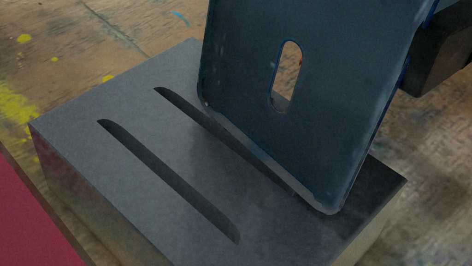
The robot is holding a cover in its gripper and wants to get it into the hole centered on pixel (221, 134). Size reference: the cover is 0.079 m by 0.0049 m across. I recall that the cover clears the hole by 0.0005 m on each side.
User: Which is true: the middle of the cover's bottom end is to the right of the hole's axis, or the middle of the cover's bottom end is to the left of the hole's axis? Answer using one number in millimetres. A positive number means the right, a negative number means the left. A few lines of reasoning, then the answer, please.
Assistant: Lower end at x=260, y=154, hole at x=221, y=134
Gap along the axis ≈ 3.7 mm
Pushed straight in, it lands at x=259, y=160
Its miss has a component of 40.4 px to the right
Scale that way ≈ 2.48 px/mm
Offset = 40.4 / 2.48 = 16.3 mm
So: 16.3

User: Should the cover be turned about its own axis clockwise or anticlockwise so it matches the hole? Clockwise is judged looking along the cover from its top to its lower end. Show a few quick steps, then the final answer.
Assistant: Across its lower end, its midline runs from x=204, y=105 to x=326, y=213
Matched to the hole, that would run from x=198, y=108 to x=332, y=209
So it's rolled about 6° clockwise
So: anticlockwise

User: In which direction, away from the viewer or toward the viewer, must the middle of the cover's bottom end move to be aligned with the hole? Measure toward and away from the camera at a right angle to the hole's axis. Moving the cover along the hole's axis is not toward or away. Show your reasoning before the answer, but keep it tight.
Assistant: Lower end at x=260, y=154, hole at x=221, y=134
Gap along the axis ≈ 3.7 mm
Pushed straight in, it lands at x=259, y=160
Its miss has a component of 21.7 px toward the viewer
Scale that way ≈ 1.85 px/mm
Offset = 21.7 / 1.85 = 11.7 mm
So: away

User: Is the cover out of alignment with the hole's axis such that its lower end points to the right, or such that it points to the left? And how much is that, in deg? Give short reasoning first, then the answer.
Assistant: Lower end at x=260, y=154
50 mm back along its center line: x=291, y=43
If it were straight, that would be at x=278, y=51
The difference has a component of 13.2 px to the right
At about 3.13 px/mm, that's 13.2 / 3.13 = 4.2 mm
Its top leans asin(4.2 / 50) = 5° that way, so its lower end points to the left
So: left, 5°

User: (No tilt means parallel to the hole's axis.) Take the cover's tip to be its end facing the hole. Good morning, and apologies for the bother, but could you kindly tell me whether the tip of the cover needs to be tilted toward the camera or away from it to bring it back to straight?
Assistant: Away
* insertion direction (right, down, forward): [-0.08, 0.68, 0.73]
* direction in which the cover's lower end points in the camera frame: [-0.17, 0.75, 0.64]
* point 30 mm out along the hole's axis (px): x=226, y=78
